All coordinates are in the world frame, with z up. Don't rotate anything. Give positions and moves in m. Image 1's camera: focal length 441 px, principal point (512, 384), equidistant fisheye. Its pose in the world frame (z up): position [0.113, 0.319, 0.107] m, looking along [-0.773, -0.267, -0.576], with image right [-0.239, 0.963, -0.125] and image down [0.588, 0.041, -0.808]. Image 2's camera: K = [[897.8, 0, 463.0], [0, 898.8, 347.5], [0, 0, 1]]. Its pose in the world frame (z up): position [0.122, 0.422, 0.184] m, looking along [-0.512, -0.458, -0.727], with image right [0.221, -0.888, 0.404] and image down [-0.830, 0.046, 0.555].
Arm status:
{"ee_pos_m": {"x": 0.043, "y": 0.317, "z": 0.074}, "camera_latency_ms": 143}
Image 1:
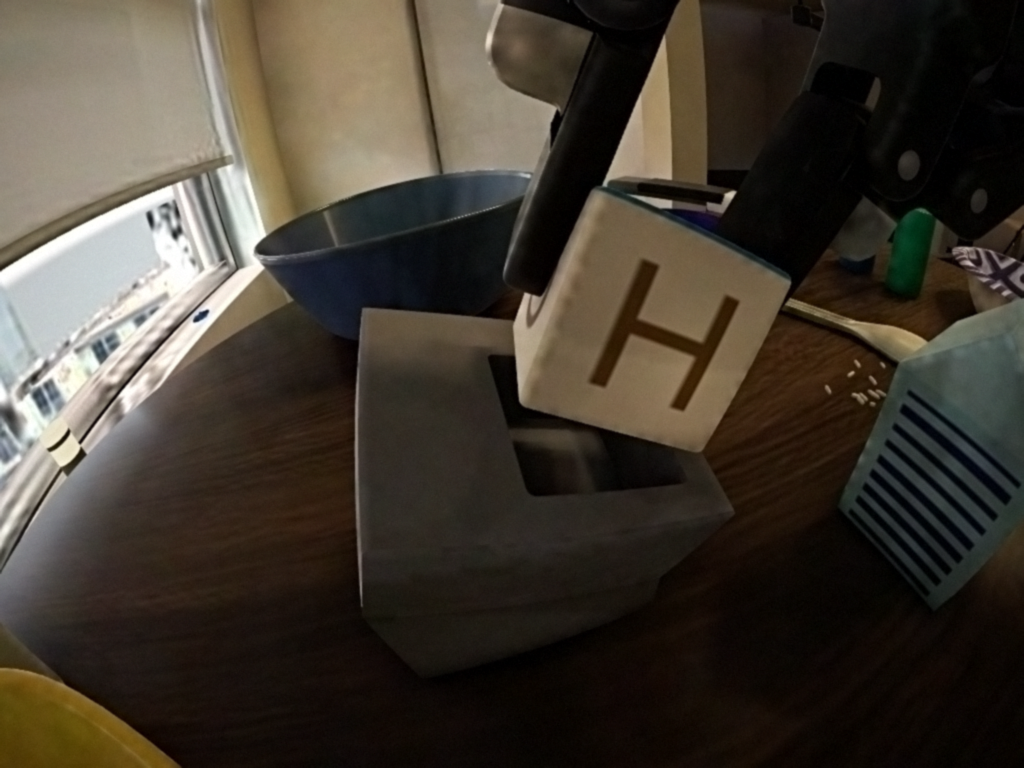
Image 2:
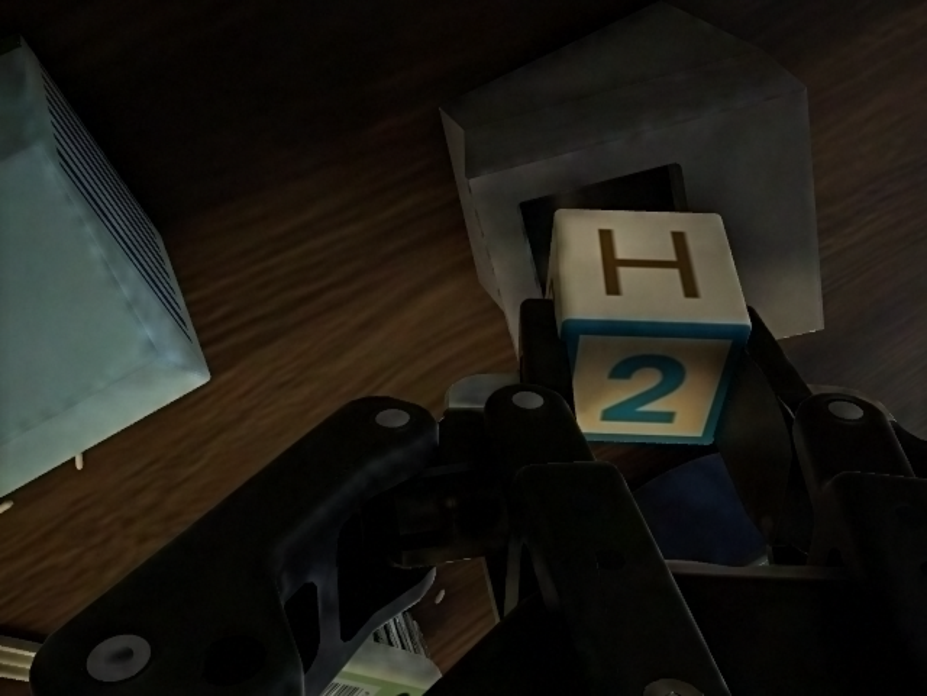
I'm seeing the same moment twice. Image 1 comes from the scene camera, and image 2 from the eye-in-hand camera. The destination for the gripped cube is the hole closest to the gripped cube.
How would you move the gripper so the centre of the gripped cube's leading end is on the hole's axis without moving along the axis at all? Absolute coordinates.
{"x": 0.042, "y": 0.318, "z": 0.073}
